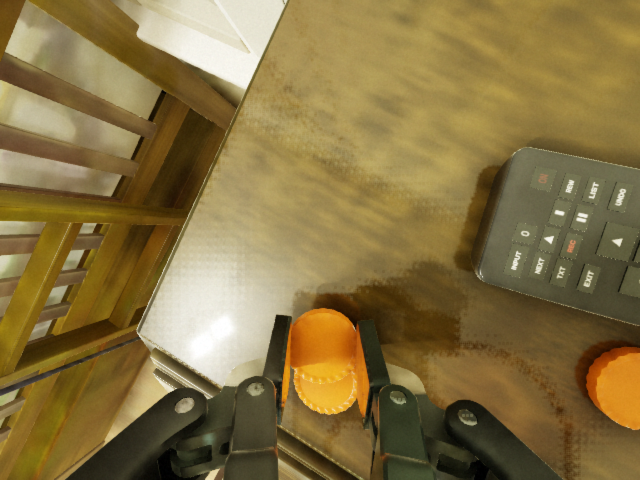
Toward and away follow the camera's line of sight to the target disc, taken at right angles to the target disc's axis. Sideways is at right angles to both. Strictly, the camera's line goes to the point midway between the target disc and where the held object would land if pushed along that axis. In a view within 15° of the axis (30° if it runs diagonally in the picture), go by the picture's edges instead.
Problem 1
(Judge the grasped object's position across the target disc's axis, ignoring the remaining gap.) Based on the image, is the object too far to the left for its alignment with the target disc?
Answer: Yes
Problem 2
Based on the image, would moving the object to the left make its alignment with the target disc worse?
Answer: Yes
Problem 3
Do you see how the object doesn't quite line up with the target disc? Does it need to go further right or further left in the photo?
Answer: It needs to go further right.
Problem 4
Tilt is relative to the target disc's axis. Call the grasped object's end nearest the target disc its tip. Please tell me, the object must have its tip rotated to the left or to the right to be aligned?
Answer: To the right.
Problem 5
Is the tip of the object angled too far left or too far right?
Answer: Too far left
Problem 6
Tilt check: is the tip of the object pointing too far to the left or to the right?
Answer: left
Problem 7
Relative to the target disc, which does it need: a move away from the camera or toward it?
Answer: away
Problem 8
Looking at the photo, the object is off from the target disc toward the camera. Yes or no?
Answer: Yes
